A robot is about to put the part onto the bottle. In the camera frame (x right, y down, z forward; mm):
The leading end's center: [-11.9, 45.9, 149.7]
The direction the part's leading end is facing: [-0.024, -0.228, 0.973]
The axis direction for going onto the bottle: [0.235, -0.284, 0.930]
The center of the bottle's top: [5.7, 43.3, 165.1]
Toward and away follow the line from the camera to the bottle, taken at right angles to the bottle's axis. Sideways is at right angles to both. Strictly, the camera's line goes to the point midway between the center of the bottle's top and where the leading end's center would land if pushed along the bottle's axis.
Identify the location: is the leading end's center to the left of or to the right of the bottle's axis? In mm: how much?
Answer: 13.3 mm left

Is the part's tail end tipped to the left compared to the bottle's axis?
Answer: no

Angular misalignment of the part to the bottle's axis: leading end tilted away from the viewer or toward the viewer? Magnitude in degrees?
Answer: 9 deg away
